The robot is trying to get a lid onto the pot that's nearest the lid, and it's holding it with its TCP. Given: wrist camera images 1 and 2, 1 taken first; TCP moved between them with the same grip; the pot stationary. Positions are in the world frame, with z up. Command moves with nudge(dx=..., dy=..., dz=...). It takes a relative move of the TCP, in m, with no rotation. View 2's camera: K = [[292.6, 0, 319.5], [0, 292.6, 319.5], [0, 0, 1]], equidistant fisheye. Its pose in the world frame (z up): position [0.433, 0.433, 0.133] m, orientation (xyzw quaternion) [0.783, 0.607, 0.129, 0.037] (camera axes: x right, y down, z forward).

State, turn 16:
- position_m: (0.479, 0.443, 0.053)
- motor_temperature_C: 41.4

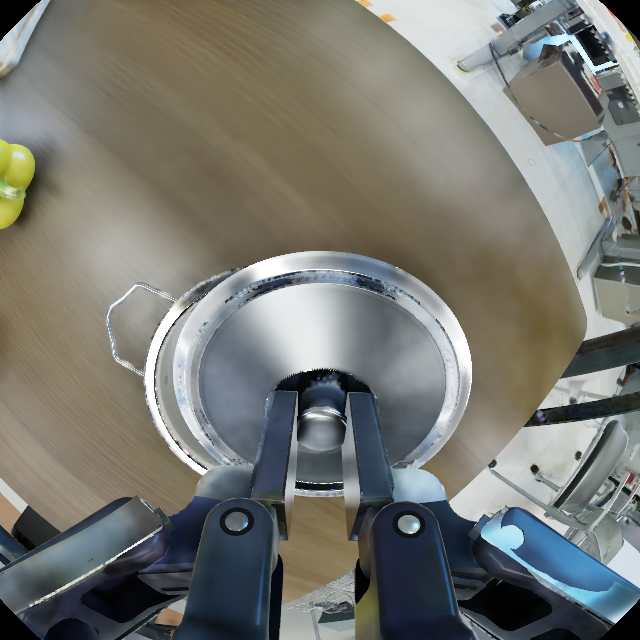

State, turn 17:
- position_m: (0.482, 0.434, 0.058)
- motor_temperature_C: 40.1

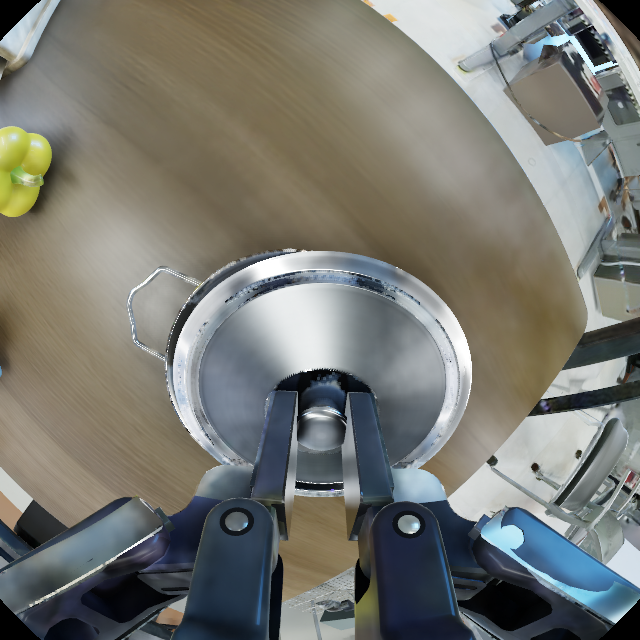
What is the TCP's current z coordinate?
0.058
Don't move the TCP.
nudge(dx=0.000, dy=0.000, dz=0.000)
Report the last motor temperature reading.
40.1 C
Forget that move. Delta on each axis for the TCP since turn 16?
(0.003, -0.009, 0.005)
